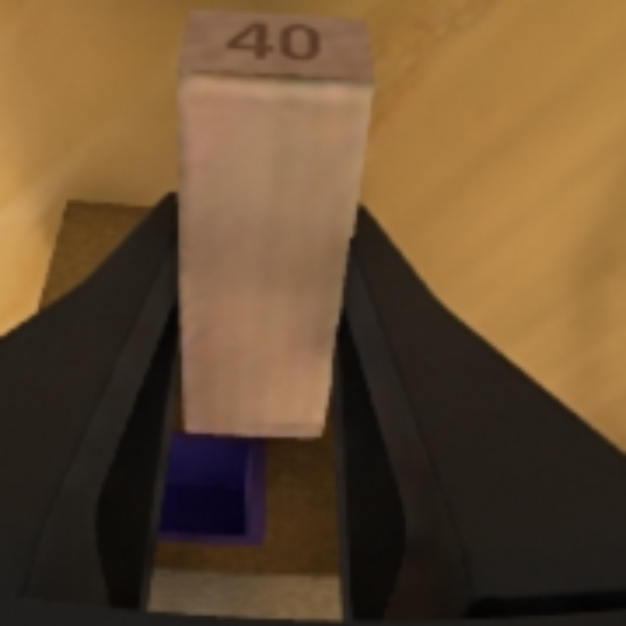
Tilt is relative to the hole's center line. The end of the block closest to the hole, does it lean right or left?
It leans right.

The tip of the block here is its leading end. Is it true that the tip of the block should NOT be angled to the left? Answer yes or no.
no

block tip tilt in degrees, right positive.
1.9

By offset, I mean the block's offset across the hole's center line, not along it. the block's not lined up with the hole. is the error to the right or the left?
to the right

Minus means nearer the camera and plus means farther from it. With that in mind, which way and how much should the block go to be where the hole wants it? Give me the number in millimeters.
-12.4 mm

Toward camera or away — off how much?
12.4 mm away from the camera.
